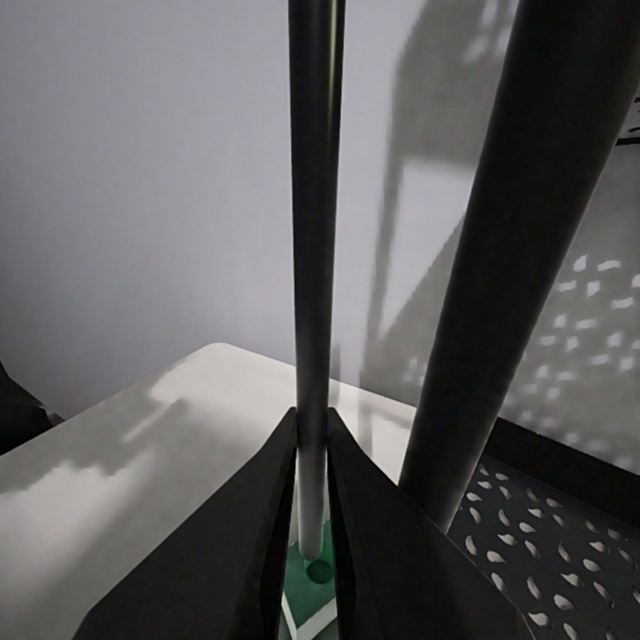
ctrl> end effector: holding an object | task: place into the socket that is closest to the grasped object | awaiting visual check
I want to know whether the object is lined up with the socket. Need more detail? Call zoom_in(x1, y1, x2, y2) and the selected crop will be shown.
zoom_in(250, 490, 370, 610)
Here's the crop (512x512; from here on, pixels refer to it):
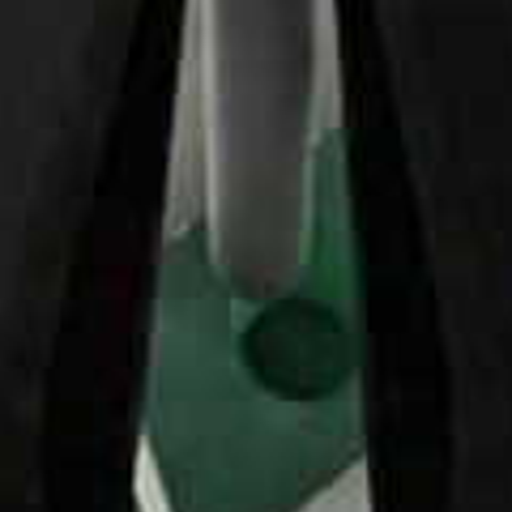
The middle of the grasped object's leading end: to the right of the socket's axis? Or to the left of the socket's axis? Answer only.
Left
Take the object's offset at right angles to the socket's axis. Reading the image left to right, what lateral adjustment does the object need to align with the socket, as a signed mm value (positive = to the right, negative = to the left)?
+6 mm
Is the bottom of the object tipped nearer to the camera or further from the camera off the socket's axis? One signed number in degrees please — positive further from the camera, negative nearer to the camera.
-1
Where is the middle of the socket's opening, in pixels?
(301, 306)
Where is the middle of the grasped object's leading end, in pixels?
(259, 242)
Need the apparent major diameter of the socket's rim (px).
182 px
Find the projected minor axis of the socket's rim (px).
139 px
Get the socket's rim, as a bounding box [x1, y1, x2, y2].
[231, 221, 371, 402]
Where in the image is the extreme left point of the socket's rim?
(231, 301)
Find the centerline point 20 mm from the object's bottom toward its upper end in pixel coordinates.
(260, 148)
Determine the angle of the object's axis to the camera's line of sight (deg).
25°
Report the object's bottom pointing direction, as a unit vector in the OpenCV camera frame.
[-0.02, 0.92, 0.39]
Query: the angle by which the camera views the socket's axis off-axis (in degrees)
21°
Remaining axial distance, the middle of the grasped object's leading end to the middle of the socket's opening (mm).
12 mm
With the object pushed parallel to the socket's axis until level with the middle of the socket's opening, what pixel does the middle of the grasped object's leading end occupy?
(258, 291)
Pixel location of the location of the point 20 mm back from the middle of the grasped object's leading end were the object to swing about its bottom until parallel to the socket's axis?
(262, 153)
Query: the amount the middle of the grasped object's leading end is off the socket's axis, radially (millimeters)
6 mm
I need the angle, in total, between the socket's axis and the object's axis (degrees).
2°
